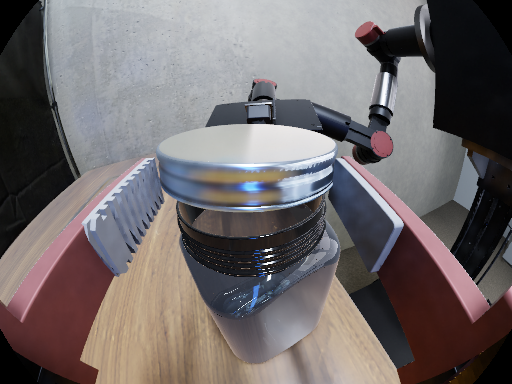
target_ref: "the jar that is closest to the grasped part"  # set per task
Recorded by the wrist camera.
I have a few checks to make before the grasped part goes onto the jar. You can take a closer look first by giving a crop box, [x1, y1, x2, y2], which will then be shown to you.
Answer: [150, 50, 420, 320]
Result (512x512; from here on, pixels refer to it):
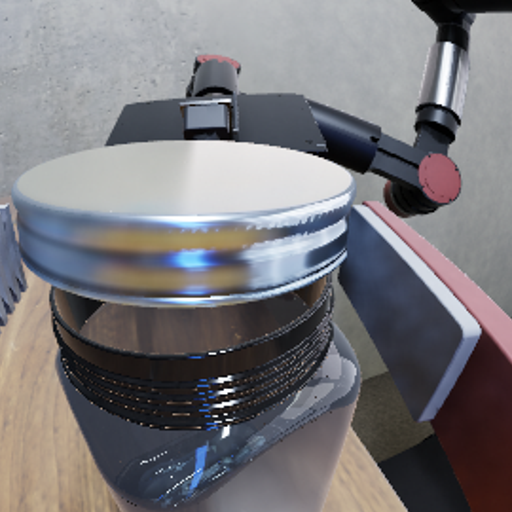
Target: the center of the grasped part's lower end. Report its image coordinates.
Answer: (184, 222)
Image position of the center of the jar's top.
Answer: (188, 263)
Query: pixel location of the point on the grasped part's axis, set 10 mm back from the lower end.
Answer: (184, 184)
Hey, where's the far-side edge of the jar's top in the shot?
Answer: (183, 216)
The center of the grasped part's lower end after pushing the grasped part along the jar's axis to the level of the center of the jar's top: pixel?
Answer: (189, 264)
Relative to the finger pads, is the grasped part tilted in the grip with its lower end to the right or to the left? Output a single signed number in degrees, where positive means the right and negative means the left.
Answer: 0
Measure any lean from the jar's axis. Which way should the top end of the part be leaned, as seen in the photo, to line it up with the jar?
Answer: Left
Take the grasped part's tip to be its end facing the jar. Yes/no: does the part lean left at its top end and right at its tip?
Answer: no
